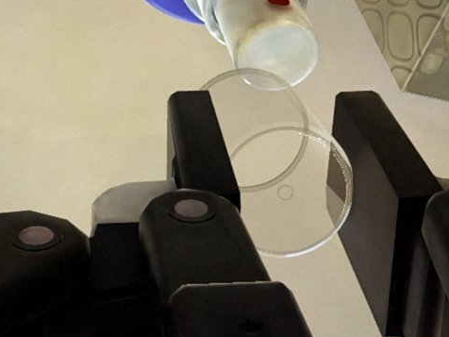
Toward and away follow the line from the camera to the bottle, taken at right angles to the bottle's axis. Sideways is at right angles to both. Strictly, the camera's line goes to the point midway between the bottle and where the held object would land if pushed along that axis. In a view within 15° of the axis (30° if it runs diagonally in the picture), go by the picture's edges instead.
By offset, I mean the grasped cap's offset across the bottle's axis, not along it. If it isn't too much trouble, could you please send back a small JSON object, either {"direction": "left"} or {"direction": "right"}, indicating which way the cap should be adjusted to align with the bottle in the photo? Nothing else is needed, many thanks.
{"direction": "right"}
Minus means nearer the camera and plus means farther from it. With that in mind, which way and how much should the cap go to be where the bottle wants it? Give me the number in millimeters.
-6.4 mm
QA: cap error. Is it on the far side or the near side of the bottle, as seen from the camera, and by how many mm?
Far side, 6.4 mm
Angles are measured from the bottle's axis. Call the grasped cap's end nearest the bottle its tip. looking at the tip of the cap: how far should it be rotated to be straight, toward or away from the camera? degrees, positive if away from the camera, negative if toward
-22°
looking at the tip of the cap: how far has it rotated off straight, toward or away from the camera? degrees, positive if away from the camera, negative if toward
+22°
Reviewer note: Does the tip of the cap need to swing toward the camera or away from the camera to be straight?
The tip needs to swing 22° toward the camera.
